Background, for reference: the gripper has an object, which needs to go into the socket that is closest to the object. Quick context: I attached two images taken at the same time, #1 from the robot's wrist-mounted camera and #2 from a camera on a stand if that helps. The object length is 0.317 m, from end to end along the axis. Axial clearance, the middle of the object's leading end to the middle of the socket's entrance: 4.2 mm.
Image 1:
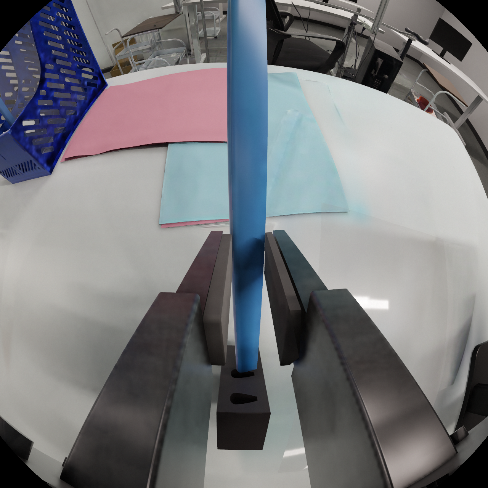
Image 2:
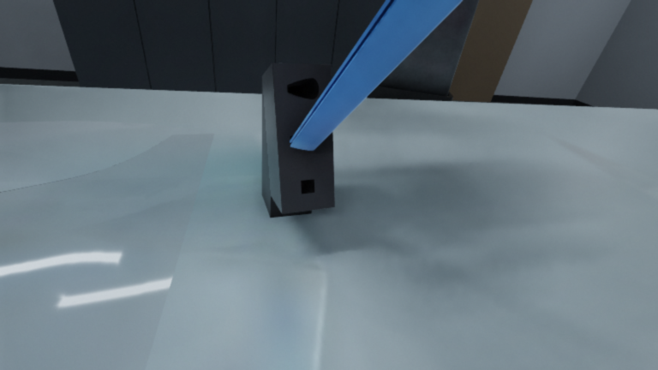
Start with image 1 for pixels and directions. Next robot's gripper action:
Swing the object's rear end 2° to the right and 22° further from the camera, pivoting on its leading end. Shift the object 0.002 m to the left and 0.002 m nearer to the camera. Then slide it straight in.
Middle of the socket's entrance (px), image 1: (242, 373)
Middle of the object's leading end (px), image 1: (246, 367)
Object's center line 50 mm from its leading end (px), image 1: (246, 315)
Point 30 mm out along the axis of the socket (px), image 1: (245, 334)
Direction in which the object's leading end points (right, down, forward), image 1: [0.00, 0.89, 0.45]
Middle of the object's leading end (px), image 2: (303, 143)
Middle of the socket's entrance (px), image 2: (305, 139)
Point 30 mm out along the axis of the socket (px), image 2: (324, 143)
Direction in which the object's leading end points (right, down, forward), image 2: [-0.34, 0.20, 0.92]
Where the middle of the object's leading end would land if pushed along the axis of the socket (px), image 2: (301, 142)
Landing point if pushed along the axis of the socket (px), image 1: (246, 372)
